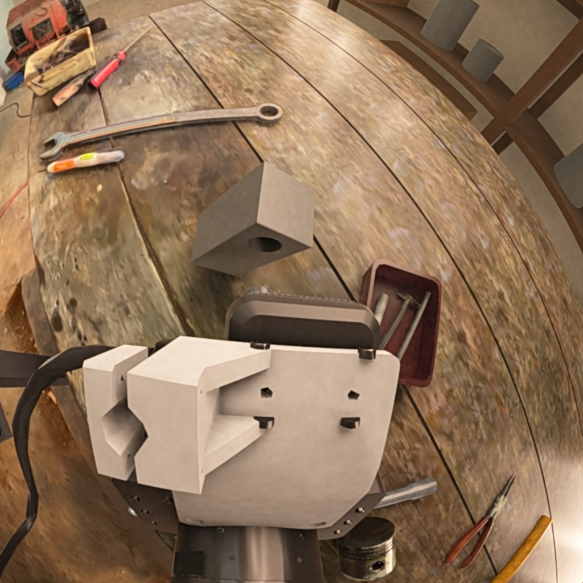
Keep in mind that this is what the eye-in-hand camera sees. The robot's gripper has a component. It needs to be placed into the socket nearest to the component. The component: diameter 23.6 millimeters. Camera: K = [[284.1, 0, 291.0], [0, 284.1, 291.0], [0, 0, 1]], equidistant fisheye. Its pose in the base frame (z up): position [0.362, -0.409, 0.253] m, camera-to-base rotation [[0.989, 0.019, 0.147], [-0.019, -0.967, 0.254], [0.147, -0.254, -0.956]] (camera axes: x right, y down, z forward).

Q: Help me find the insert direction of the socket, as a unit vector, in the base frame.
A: [0.07, 1.00, 0.00]
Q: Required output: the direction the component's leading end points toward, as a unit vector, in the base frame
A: [0.10, 1.00, 0.00]
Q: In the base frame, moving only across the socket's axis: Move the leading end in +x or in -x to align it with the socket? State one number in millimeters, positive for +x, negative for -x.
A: -0.3
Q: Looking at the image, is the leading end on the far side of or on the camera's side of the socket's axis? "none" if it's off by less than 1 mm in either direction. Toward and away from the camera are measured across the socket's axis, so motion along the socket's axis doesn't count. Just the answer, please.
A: far side
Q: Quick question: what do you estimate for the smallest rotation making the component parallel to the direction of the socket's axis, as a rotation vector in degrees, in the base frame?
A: [0, 0, 1]
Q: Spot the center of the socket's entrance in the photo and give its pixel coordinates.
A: [264, 244]
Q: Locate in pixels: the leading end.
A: [260, 287]
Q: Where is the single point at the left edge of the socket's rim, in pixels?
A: [245, 243]
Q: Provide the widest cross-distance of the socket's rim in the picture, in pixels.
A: 36
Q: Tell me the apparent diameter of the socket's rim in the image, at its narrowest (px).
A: 15
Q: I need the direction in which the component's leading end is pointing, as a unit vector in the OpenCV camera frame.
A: [0.08, -0.96, 0.26]
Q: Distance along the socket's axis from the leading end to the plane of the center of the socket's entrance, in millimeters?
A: 28.6 mm
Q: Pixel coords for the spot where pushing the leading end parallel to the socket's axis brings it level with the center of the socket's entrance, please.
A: [264, 248]
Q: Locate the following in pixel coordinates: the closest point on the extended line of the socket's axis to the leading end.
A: [260, 285]
